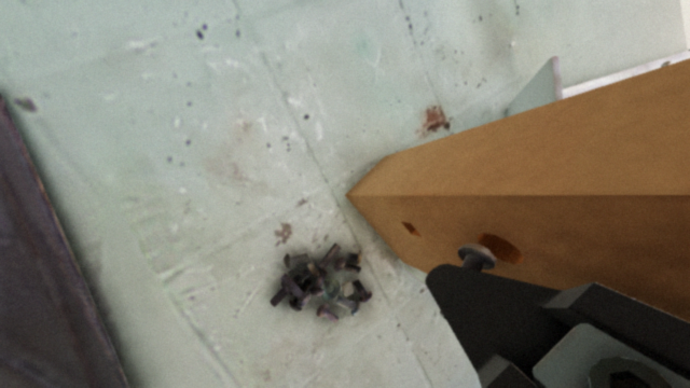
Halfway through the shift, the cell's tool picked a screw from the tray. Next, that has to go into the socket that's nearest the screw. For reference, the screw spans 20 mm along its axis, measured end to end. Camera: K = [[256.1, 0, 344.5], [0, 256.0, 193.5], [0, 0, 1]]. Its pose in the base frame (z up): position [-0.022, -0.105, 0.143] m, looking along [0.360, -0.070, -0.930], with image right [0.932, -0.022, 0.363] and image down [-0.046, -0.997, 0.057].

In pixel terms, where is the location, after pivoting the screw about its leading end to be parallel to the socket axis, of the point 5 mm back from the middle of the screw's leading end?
(468, 265)
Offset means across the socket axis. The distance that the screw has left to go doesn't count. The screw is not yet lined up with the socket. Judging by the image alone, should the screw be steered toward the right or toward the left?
Toward the right
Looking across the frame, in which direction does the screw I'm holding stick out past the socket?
To the left.
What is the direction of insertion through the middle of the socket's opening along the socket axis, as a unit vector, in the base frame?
[0.77, 0.64, 0.00]
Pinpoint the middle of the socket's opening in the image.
(499, 248)
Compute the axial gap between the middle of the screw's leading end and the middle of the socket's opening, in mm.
4.1 mm
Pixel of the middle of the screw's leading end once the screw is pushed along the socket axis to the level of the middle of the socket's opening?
(487, 240)
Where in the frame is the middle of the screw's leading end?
(479, 251)
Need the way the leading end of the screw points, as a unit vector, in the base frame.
[0.75, 0.63, -0.22]
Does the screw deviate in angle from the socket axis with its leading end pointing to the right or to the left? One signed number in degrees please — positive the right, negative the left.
-10
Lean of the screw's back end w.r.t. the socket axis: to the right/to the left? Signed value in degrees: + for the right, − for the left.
+10
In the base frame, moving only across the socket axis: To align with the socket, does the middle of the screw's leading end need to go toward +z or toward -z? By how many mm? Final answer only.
+z, 2.0 mm
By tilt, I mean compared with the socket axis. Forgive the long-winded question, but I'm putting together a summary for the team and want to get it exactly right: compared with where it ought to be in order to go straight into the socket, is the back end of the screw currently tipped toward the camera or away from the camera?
Toward
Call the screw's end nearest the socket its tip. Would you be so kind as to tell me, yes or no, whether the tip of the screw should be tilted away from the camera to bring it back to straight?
No
